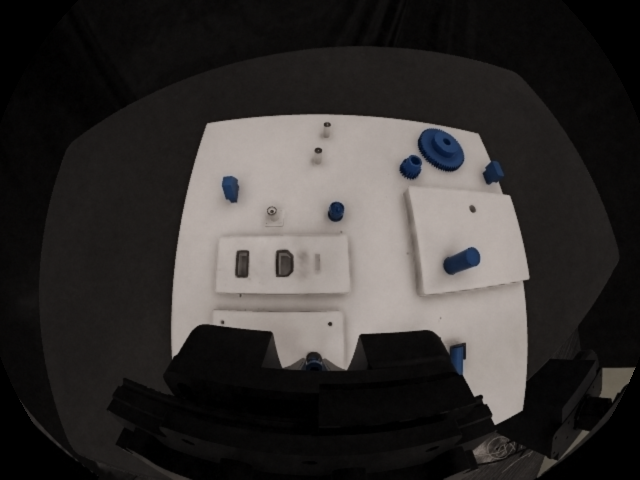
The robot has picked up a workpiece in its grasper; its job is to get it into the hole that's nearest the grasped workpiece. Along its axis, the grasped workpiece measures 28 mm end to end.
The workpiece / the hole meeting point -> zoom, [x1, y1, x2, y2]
[260, 310, 360, 410]
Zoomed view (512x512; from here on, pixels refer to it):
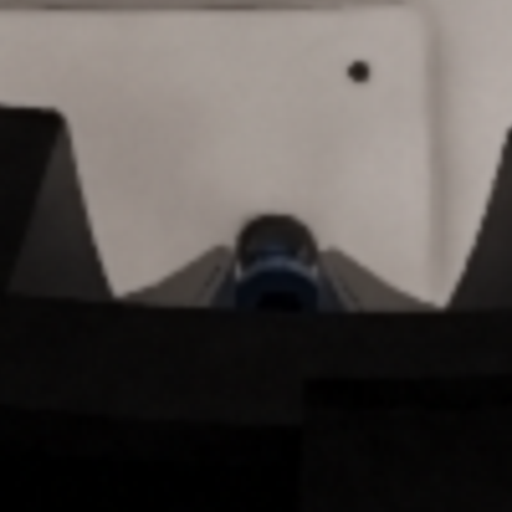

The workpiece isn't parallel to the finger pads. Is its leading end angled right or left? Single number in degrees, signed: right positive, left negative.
1

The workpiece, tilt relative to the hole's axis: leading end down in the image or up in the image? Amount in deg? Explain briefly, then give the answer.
Leading end at x=277, y=270
20 mm back along its center line: x=275, y=297
If it were straight, that would be at x=277, y=300
The difference has a component of 2.7 px up in the image
At about 6.84 px/mm, that's 2.7 / 6.84 = 0.4 mm
Its tail end leans asin(0.4 / 20) = 1° that way, so its leading end points down in the image
So: 1 degree down
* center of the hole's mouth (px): x=276, y=252
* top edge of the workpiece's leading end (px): x=277, y=245
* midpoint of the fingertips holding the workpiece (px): x=271, y=271
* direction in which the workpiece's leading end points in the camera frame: [-0.01, 0.32, 0.95]
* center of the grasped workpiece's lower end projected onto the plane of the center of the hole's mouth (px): x=277, y=262
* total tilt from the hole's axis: 1 degree
